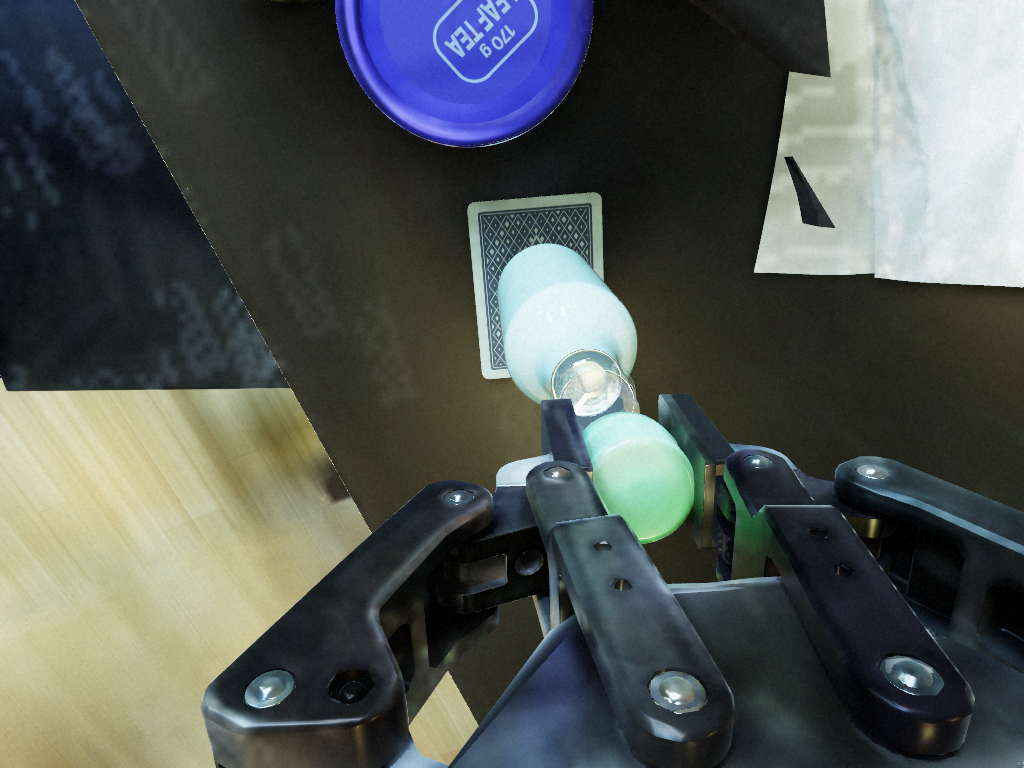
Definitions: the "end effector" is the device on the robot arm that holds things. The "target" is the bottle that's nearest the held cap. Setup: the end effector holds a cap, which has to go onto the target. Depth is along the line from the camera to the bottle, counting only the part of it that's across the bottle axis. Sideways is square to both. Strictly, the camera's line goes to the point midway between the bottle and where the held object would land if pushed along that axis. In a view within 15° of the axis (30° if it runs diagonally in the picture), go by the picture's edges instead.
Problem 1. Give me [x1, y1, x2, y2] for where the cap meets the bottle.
[470, 350, 720, 600]
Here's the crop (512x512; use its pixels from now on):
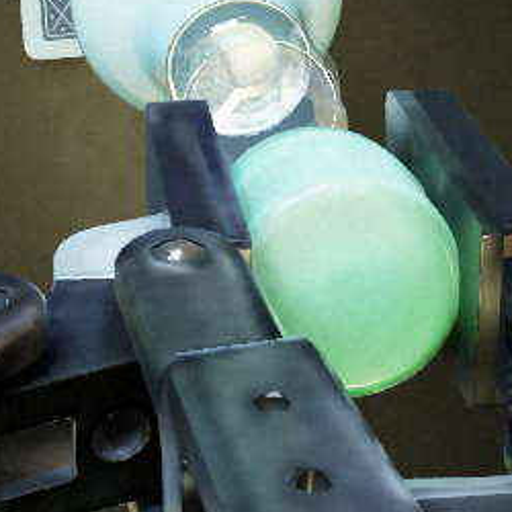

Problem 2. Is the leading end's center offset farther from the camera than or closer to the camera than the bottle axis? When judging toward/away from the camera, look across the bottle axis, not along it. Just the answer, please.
farther

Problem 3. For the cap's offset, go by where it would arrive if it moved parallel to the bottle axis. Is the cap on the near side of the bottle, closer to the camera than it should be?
No

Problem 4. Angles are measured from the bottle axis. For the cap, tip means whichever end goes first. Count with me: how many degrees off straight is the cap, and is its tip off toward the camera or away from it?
9 degrees, away from the camera.

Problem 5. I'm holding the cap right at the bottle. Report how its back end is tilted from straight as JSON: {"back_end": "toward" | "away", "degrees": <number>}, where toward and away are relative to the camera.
{"back_end": "toward", "degrees": 9}
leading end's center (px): (312, 231)
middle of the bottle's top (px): (275, 151)
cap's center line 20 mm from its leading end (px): (348, 290)
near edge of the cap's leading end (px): (269, 135)
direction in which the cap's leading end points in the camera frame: [-0.02, -0.19, 0.98]
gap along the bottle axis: 19.5 mm
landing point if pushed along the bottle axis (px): (282, 163)
